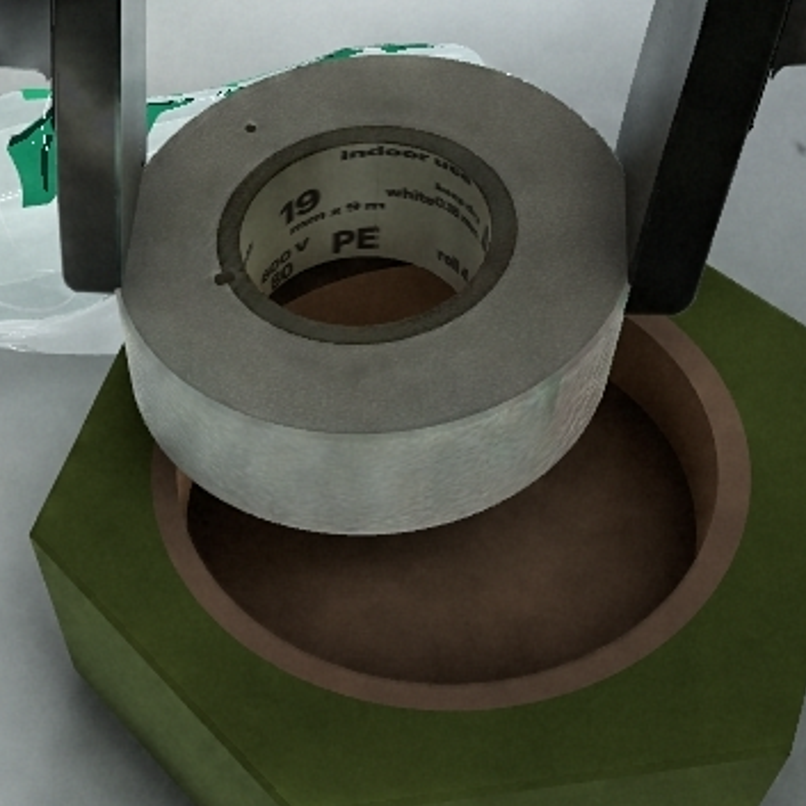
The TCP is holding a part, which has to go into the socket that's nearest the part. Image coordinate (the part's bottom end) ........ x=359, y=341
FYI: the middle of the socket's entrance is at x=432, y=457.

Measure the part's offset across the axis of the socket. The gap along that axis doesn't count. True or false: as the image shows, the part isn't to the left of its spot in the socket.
False
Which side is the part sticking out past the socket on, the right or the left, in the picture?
left
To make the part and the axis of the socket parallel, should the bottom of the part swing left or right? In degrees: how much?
Right, 1°
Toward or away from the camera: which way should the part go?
Toward the camera
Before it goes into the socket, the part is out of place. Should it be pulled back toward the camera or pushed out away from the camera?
Pulled back
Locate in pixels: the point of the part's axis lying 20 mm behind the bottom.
x=362, y=229
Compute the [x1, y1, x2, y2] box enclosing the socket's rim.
[177, 263, 717, 683]
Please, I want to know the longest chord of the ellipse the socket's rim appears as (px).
540 px
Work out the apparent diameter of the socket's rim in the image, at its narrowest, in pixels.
420 px
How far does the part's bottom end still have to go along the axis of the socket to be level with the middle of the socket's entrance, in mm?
1.1 mm
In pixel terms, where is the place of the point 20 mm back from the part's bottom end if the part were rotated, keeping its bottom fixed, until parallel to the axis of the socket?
x=359, y=228
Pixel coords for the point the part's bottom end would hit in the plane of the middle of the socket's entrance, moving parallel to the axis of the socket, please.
x=359, y=346
